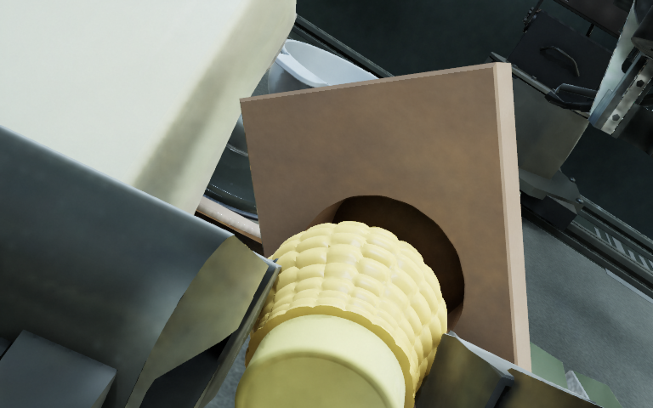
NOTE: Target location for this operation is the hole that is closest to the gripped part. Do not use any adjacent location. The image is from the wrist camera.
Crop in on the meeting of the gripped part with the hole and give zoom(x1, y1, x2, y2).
zoom(220, 98, 530, 408)
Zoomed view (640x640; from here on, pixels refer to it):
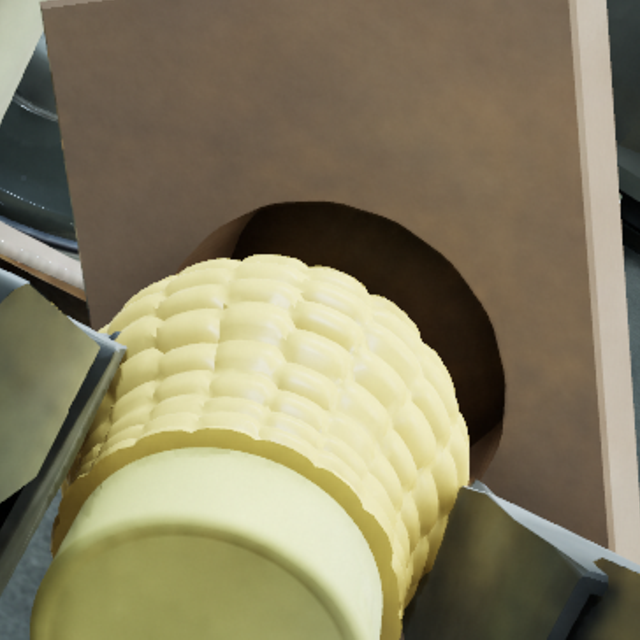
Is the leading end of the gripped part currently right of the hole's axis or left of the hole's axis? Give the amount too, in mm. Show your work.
Leading end at (270, 424), hole at (320, 379)
Gap along the axis ≈ 13.7 mm
Pushed straight in, it lands at (311, 378)
Its miss has a component of 9.2 px left
Scale that way ≈ 8.6 px/mm
Offset = 9.2 / 8.6 = 1.1 mm
So: left, 1.1 mm
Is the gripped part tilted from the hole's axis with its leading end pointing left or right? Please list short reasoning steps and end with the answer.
Leading end at (270, 424)
30 mm back along its center line: (212, 613)
If it were straight, that would be at (142, 569)
The difference has a component of 68.4 px right
At about 11.95 px/mm, that's 68.4 / 11.95 = 5.7 mm
Its tail end leans asin(5.7 / 30) = 11° that way, so its leading end points left
So: left
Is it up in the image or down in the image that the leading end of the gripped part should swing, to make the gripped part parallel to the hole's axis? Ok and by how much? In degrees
down, 6 deg
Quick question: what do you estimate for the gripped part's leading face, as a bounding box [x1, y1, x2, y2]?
[91, 250, 459, 580]
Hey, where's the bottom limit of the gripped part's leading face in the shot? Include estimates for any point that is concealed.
(270, 582)
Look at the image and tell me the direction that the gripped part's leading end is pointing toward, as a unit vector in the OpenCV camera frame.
[0.19, -0.33, 0.93]
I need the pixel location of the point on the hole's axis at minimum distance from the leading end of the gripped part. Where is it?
(280, 425)
